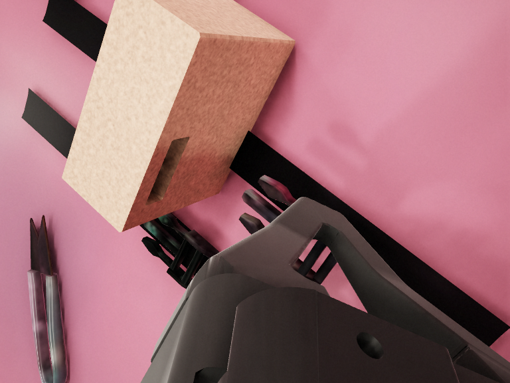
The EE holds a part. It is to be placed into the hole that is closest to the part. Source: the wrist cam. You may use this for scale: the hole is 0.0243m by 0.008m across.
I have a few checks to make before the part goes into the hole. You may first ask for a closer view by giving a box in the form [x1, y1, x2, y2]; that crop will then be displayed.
[80, 0, 390, 310]
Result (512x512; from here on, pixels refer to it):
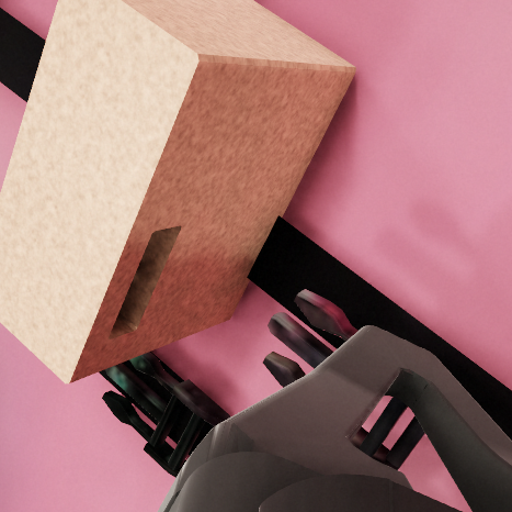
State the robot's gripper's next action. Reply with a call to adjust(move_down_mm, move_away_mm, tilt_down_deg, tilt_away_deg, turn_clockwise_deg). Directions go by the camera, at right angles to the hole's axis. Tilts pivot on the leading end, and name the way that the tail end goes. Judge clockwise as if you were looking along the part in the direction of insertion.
adjust(10.3, -15.4, 0, -1, 7)
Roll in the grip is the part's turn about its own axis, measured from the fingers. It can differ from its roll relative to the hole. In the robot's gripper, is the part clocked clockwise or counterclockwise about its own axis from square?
counterclockwise
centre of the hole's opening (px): [144, 283]
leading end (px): [273, 318]
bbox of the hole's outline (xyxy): [107, 225, 182, 340]
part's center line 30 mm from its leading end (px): [395, 418]
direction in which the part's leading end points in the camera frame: [-0.75, -0.60, 0.28]
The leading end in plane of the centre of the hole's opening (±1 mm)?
no
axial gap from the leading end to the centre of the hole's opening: 18.1 mm
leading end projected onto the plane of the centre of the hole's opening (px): [206, 264]
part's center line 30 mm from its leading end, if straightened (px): [395, 417]
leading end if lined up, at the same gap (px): [216, 344]
